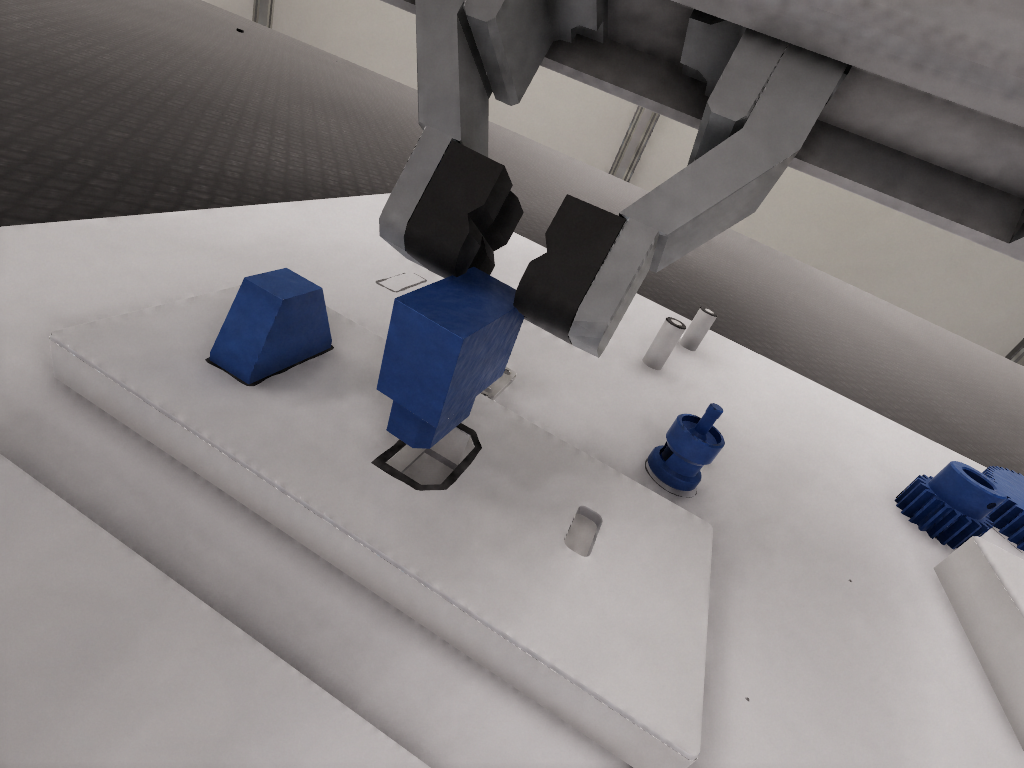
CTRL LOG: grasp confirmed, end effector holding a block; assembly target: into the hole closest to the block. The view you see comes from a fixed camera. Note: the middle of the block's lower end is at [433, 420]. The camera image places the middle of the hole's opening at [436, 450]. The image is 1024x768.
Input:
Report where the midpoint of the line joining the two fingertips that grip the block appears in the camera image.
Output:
[487, 306]
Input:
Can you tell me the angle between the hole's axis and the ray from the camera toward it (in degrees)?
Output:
50.2
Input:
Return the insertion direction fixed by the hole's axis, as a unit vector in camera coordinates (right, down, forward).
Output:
[-0.35, 0.80, 0.50]
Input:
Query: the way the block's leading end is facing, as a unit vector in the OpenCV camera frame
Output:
[-0.30, 0.77, 0.56]
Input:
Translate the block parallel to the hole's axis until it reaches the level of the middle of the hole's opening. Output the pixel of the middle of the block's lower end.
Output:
[425, 440]
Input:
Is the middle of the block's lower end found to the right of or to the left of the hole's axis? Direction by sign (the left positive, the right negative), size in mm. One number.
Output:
2.4
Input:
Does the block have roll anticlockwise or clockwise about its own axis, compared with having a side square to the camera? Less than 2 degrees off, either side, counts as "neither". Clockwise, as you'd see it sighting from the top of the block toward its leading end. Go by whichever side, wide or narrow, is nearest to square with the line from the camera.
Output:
Clockwise
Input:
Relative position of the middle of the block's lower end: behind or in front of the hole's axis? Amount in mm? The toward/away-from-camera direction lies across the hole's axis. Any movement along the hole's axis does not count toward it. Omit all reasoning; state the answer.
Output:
1.5 mm behind
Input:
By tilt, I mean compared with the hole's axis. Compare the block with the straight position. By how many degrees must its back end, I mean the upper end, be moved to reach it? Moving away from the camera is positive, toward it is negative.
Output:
+3.8°
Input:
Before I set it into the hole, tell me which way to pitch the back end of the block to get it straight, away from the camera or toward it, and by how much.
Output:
Away from the camera by 3.8°
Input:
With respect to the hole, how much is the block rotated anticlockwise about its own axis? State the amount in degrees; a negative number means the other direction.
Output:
-4.0
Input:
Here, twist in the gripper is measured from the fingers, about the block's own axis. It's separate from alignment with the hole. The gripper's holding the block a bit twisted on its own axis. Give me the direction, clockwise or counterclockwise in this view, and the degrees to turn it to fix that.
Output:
Counterclockwise, 3.2°
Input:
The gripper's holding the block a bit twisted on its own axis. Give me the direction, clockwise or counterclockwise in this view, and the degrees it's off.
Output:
Clockwise, 3.2°
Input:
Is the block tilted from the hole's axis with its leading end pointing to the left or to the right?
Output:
Right
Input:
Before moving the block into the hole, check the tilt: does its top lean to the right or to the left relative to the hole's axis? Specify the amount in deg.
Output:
2.2 degrees left
